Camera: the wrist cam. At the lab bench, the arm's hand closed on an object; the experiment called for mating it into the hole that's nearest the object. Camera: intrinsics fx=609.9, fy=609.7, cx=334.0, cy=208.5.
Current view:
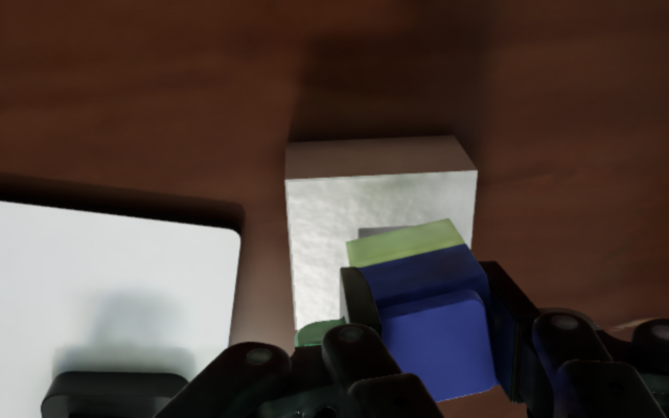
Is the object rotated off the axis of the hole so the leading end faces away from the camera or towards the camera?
away

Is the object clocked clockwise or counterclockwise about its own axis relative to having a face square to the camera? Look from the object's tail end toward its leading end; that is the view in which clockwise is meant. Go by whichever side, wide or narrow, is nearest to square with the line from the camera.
clockwise

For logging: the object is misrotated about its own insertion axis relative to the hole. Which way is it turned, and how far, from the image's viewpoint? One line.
counterclockwise 11 degrees

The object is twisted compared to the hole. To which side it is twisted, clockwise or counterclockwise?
Counterclockwise

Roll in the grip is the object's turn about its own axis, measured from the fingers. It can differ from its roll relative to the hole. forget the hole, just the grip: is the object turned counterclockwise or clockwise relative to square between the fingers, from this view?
counterclockwise

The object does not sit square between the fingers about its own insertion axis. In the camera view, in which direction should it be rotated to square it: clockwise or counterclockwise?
Clockwise

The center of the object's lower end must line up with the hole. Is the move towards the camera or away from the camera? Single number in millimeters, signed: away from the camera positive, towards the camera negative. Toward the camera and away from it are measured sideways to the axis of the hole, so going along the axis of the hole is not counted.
14.2

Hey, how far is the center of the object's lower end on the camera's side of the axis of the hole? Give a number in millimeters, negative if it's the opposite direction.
14.2

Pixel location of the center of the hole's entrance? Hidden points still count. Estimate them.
[403, 266]

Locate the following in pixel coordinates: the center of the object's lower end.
[407, 276]

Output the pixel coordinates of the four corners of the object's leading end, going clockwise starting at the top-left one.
[345, 241], [449, 217], [465, 309], [367, 331]

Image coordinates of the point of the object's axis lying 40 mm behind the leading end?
[433, 347]

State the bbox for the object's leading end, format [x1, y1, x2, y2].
[345, 217, 465, 331]

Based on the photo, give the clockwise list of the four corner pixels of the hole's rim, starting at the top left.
[357, 228], [452, 223], [446, 301], [358, 306]

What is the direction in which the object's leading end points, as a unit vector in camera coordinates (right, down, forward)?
[-0.05, -0.33, 0.94]

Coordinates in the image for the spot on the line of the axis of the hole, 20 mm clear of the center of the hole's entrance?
[413, 298]

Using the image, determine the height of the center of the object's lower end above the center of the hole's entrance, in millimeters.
27.2 mm

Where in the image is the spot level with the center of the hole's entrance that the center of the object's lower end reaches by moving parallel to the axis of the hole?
[394, 232]
